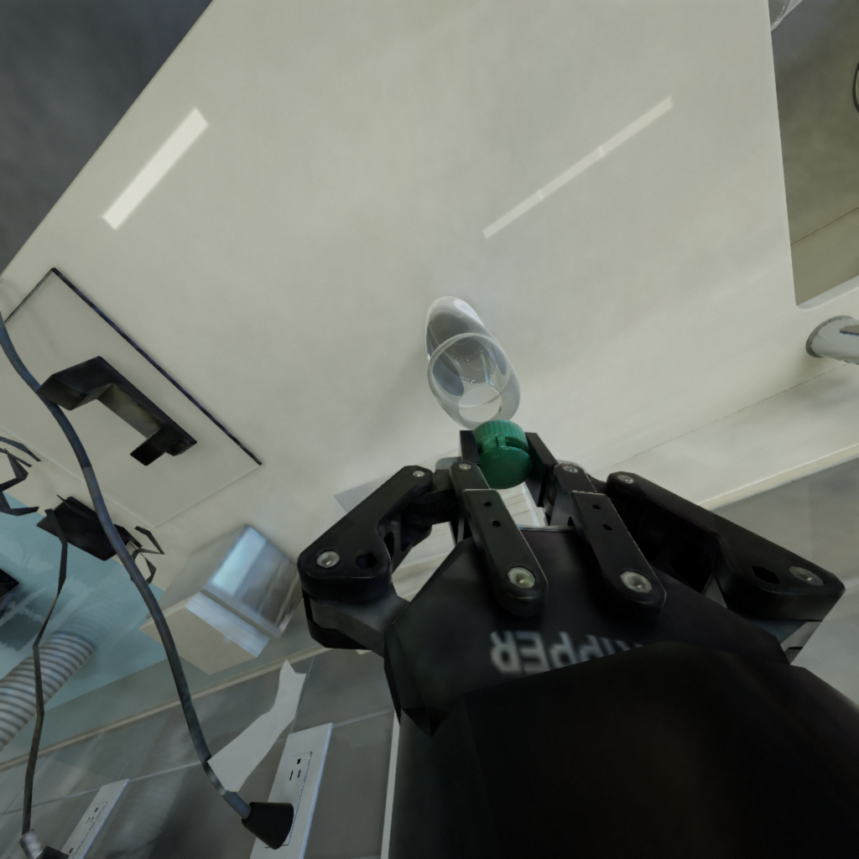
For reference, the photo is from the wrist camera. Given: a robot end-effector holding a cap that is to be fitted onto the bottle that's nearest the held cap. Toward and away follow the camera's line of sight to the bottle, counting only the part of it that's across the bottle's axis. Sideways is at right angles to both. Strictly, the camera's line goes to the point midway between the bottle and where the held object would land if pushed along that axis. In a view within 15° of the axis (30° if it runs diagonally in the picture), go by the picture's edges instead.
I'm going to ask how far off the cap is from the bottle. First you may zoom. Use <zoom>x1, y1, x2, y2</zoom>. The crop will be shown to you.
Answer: <zoom>420, 350, 580, 510</zoom>
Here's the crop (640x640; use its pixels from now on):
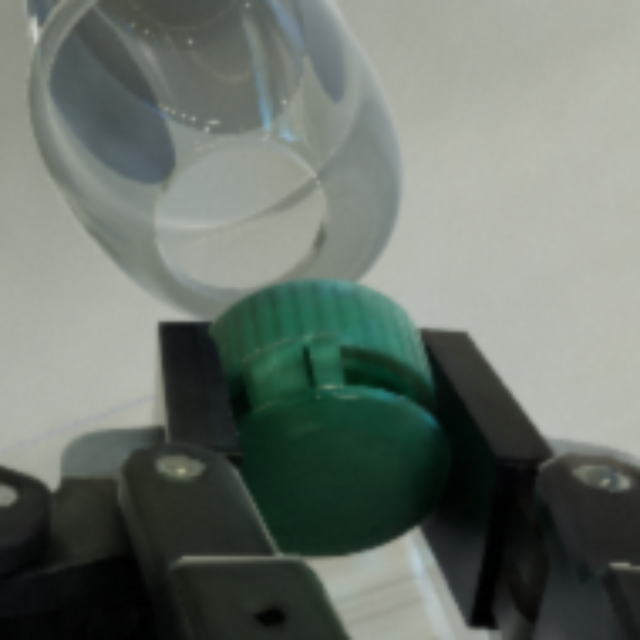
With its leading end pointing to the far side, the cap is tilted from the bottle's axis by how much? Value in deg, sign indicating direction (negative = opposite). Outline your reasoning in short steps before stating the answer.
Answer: If it were straight, the cap would be seen about 32° from end-on
It's seen about 42° from end-on
Its back end leans 42 - 32 = 10° to the far side, so its leading end points to the near side
Answer: -10
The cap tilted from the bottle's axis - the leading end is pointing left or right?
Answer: right
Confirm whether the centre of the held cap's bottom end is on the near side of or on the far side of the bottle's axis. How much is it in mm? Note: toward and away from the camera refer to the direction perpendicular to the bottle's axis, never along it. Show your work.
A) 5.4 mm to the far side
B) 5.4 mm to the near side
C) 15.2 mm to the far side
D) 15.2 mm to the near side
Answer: Leading end at (306, 366), bottle at (238, 214)
Gap along the axis ≈ 18.9 mm
Pushed straight on, it lands at (284, 299)
Its miss has a component of 95.4 px to the far side
Scale that way ≈ 6.26 px/mm
Offset = 95.4 / 6.26 = 15.2 mm
Answer: C
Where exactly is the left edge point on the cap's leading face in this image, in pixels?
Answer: (196, 392)
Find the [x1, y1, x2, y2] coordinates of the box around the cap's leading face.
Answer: [192, 277, 422, 446]
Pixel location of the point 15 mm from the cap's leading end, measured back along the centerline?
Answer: (322, 448)
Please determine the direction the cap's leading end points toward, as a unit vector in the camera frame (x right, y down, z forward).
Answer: [0.03, -0.63, 0.77]
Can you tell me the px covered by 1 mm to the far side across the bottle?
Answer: 6.5
